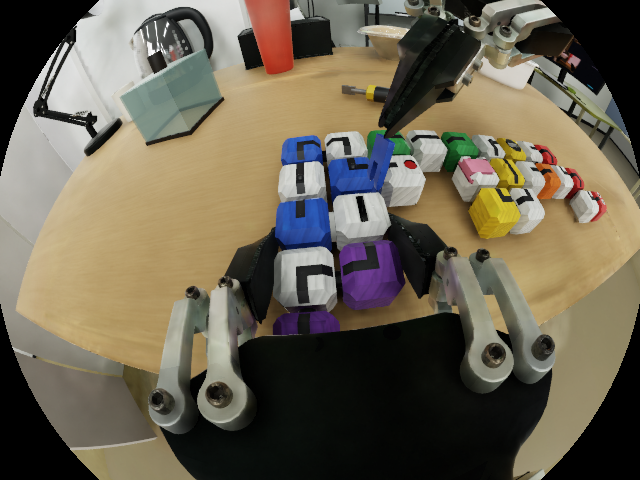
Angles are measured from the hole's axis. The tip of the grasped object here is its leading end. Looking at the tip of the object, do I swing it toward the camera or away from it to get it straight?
Away

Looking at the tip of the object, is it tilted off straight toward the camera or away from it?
Toward

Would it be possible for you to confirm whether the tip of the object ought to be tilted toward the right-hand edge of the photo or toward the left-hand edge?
It ought to be tilted toward the right-hand edge.

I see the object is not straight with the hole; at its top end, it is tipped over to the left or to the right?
It is tipped to the right.

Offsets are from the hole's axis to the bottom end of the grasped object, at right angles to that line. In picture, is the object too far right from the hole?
Yes

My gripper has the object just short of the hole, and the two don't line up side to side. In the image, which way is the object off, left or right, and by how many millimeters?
Right, 4 mm

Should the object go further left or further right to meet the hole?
left
